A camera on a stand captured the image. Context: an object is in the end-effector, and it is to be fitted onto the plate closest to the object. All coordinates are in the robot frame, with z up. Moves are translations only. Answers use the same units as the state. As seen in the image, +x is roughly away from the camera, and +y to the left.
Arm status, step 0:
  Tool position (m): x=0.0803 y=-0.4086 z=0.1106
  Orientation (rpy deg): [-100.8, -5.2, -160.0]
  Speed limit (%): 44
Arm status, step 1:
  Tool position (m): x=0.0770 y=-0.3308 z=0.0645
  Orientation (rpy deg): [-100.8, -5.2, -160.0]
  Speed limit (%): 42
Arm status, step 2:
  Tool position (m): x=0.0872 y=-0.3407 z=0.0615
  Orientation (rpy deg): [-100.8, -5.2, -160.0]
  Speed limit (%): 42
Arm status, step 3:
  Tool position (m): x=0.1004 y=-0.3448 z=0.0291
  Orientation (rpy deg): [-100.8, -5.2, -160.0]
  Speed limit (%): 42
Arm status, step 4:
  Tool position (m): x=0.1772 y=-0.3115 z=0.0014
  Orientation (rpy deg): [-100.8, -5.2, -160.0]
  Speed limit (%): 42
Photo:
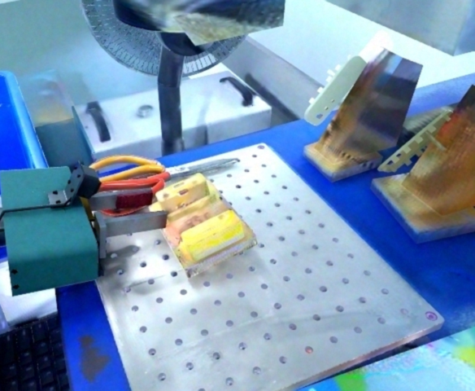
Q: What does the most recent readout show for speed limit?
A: 42%

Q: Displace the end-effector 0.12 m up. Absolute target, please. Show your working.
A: Now at x=0.1772 y=-0.3115 z=0.0014
Move by x=0.0000 y=0.0000 z=0.1200
x: 0.1772 + 0.0000 = 0.1772
y: -0.3115 + 0.0000 = -0.3115
z: 0.0014 + 0.1200 = 0.1214
Answer: x=0.1772 y=-0.3115 z=0.1214

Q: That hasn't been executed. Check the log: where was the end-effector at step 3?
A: x=0.1004 y=-0.3448 z=0.0291

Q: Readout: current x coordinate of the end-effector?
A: 0.1772 m
